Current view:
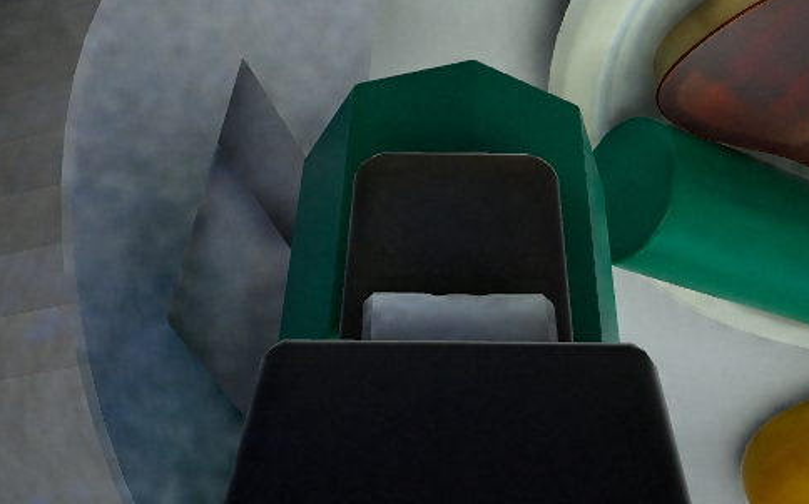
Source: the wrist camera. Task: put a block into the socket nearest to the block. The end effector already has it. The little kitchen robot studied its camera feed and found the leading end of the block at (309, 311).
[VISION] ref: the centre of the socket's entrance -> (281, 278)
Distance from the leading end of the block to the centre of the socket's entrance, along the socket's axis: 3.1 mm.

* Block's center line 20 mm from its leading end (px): (461, 285)
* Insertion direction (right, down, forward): [-0.93, 0.21, 0.31]
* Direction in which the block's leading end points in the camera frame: [-0.96, 0.20, 0.21]
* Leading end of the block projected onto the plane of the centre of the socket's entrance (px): (287, 315)
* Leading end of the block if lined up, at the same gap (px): (303, 274)
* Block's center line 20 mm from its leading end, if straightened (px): (456, 285)
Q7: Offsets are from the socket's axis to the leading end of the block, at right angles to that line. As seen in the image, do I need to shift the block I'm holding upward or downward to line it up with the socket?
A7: upward
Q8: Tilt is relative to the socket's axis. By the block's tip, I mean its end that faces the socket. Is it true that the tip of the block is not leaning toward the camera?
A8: No
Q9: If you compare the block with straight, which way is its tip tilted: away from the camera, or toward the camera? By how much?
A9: Toward the camera, 6 degrees
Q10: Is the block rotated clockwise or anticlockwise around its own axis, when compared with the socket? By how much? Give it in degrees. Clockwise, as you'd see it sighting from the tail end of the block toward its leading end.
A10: Clockwise, 1°
